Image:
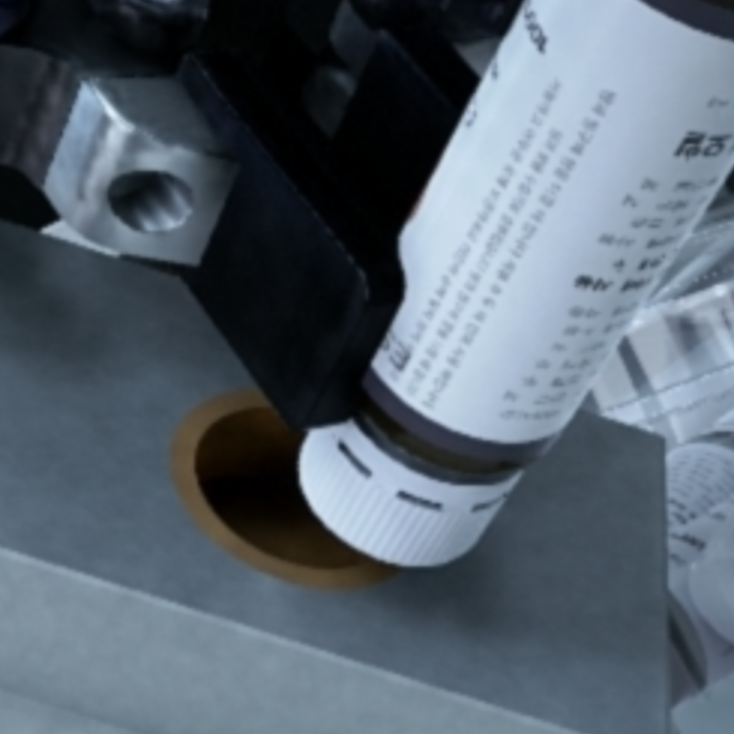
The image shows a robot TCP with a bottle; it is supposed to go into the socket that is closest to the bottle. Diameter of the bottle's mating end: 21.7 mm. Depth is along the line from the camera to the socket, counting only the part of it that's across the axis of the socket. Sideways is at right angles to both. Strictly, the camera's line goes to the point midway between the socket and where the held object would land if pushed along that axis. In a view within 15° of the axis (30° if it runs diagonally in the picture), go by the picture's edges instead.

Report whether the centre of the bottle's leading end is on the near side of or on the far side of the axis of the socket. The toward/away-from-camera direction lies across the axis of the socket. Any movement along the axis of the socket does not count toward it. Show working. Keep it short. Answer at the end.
Leading end at x=387, y=495, socket at x=298, y=485
Gap along the axis ≈ 7.1 mm
Pushed straight in, it lands at x=364, y=538
Its miss has a component of 16.6 px to the near side
Scale that way ≈ 5.98 px/mm
Offset = 16.6 / 5.98 = 2.8 mm
Answer: Near side

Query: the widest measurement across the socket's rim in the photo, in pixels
219 px

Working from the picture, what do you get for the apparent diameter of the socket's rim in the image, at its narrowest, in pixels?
145 px

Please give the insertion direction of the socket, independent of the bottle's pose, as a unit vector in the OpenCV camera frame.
[-0.24, 0.66, 0.71]

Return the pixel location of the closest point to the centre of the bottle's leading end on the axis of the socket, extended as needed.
x=319, y=442
